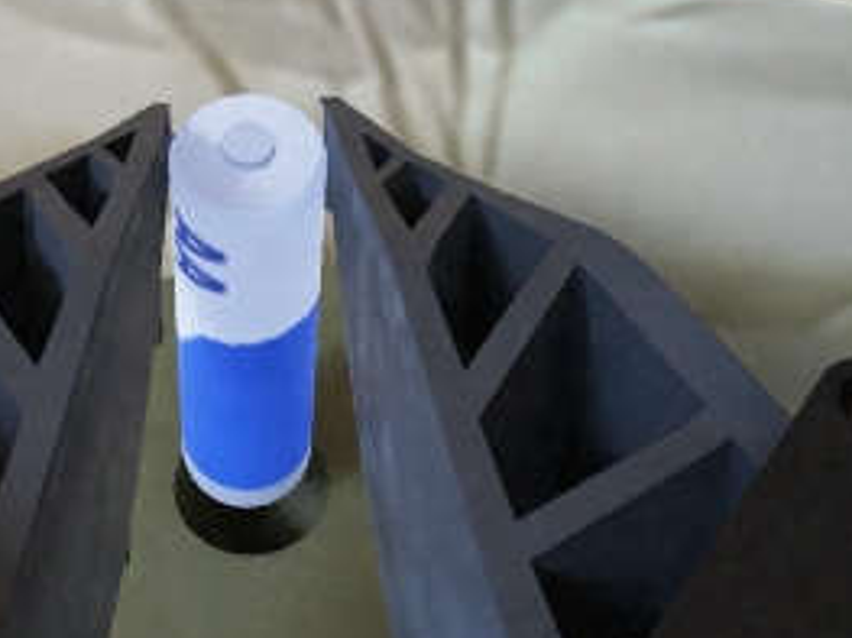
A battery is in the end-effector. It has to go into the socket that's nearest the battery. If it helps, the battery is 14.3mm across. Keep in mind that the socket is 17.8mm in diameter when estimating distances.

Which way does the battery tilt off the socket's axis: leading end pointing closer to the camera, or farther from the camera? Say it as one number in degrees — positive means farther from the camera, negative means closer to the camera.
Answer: 13

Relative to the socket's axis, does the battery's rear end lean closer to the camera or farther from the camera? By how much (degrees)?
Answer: closer, 13°

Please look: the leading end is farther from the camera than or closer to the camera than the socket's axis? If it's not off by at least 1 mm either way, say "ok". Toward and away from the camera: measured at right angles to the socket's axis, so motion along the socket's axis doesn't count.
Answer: ok
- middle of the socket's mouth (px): x=251, y=482
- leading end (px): x=246, y=446
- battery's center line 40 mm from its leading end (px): x=247, y=213
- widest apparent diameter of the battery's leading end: 128 px
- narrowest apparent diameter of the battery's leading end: 125 px
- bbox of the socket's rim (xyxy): [173, 418, 330, 555]
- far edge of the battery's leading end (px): x=245, y=385
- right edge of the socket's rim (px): x=330, y=480
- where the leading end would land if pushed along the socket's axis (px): x=247, y=482
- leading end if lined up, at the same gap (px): x=251, y=446
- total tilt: 13°
